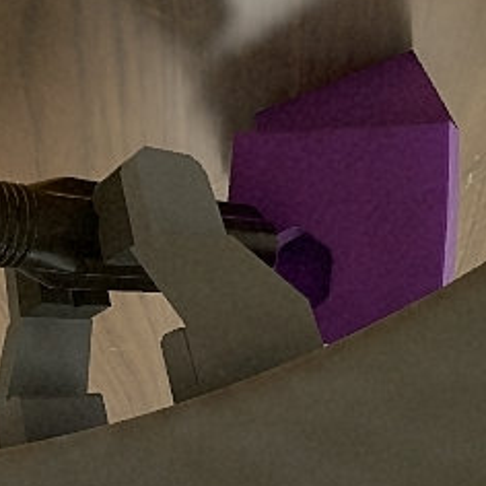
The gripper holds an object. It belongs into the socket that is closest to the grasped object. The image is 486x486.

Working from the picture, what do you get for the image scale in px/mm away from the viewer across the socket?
3.6
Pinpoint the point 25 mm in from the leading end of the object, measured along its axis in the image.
(183, 244)
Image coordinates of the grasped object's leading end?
(253, 248)
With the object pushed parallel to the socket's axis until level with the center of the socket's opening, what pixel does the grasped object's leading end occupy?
(258, 248)
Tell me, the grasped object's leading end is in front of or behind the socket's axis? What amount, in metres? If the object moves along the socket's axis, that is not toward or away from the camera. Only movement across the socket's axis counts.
Behind, 0.0099 m
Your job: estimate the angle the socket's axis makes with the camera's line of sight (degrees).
25°
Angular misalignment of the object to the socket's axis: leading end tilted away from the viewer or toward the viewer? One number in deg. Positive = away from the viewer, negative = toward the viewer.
-12
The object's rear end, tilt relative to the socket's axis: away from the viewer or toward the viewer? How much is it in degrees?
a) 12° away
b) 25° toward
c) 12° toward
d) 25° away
a
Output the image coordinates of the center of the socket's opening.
(291, 272)
